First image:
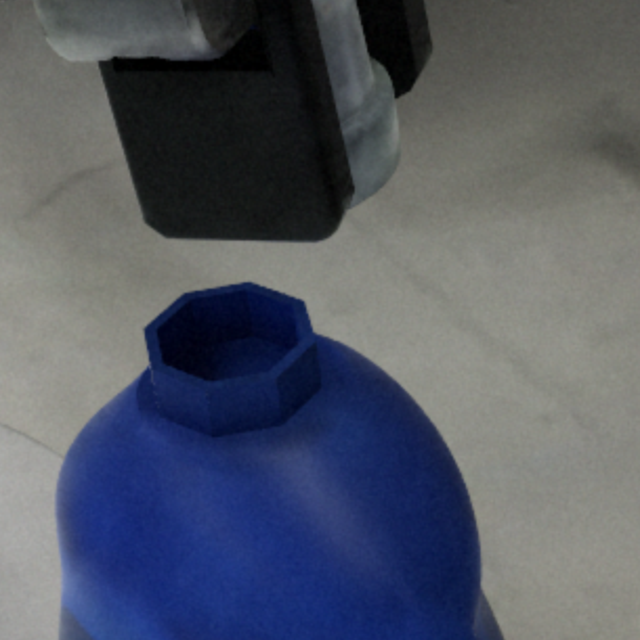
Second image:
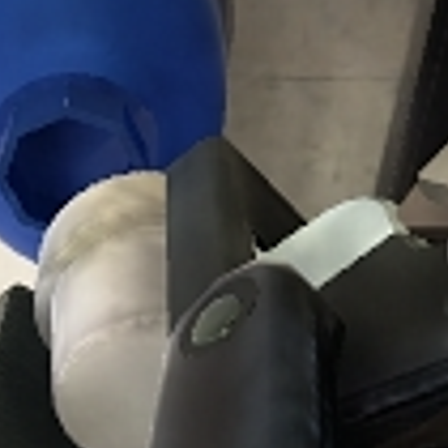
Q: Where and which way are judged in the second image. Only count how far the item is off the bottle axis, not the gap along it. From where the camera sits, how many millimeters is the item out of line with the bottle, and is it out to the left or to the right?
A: 9.4 mm, to the right
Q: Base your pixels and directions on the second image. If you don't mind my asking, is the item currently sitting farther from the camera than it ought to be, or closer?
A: farther
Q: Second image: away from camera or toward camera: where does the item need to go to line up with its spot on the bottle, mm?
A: toward camera, 0.9 mm
